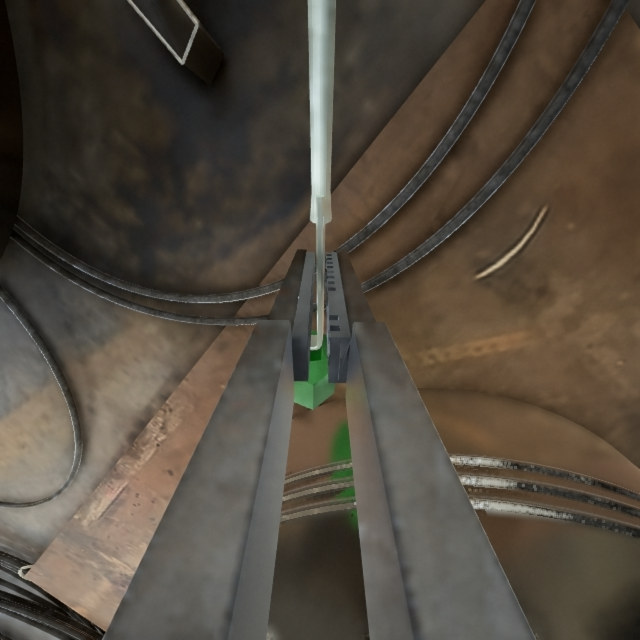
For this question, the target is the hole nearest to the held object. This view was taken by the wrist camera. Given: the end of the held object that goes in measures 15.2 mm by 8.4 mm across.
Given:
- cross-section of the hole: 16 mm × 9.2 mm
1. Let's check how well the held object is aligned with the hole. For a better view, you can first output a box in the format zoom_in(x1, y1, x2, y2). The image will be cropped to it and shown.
zoom_in(240, 290, 340, 390)
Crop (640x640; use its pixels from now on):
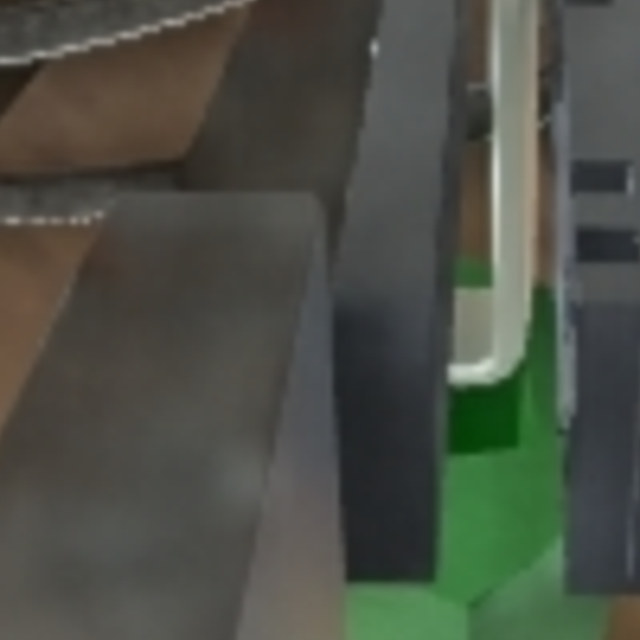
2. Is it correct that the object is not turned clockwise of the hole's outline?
No
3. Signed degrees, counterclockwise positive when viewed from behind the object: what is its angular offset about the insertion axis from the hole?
-15
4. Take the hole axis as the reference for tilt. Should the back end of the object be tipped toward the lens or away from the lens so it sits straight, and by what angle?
Toward the lens, 8°
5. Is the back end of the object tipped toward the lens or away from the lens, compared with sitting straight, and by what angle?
Away from the lens, 8°
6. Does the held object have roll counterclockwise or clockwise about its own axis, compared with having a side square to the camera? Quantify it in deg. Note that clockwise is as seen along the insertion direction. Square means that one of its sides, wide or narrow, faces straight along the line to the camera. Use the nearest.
Clockwise, 10°
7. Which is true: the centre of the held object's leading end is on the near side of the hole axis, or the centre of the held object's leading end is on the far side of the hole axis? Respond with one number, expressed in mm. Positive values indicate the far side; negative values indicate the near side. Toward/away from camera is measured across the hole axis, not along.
-3
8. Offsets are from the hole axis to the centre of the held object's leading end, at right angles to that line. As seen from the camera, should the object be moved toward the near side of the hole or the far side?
far
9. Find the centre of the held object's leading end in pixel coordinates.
(431, 342)
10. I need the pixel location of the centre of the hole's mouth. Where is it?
(441, 409)
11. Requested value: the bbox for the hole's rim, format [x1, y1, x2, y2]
[345, 352, 540, 469]
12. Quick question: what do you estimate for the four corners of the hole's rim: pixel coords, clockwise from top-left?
(345, 374), (523, 352), (540, 445), (354, 469)
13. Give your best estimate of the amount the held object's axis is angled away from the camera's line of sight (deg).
38°
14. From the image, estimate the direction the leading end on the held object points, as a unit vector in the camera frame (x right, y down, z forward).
[0.00, 0.68, 0.73]
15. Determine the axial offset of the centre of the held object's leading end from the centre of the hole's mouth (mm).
17 mm
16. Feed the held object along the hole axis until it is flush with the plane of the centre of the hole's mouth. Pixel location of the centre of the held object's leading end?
(434, 441)
